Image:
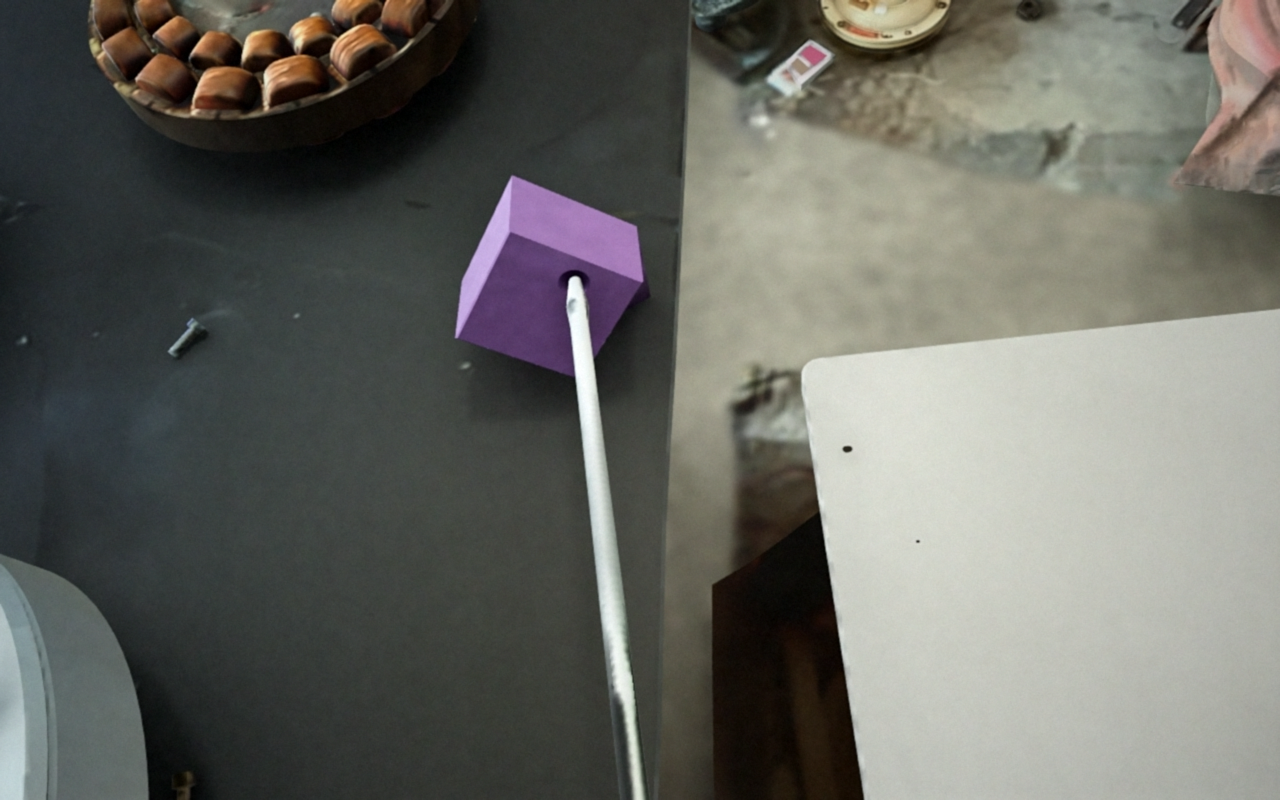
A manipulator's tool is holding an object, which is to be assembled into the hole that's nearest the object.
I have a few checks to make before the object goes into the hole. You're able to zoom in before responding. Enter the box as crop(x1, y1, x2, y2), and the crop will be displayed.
crop(460, 240, 600, 380)
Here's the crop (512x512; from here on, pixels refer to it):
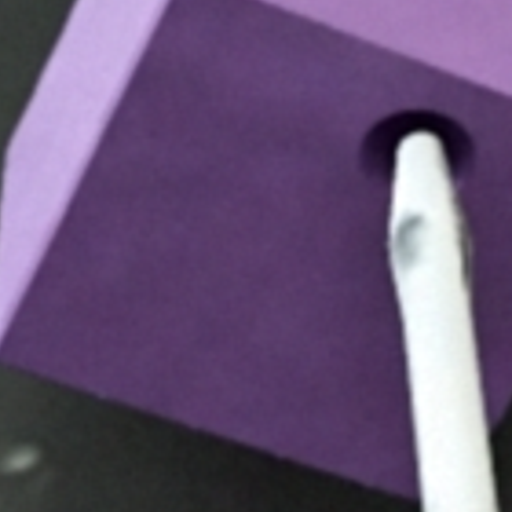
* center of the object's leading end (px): [420, 151]
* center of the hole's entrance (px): [417, 156]
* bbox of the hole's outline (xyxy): [358, 108, 476, 203]
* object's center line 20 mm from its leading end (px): [440, 320]
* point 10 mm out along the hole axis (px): [420, 240]
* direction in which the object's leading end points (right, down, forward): [-0.12, -0.67, 0.73]
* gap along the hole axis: 4.1 mm
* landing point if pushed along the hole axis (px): [419, 117]
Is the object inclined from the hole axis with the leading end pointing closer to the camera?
no
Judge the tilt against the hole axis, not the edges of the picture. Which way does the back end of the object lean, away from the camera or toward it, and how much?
Toward the camera, 2 degrees.
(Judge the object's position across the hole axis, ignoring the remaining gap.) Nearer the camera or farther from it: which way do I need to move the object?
Farther from it.
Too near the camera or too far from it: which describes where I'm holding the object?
Too near the camera.
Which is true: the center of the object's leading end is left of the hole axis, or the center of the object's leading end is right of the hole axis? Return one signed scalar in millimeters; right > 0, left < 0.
+0.3
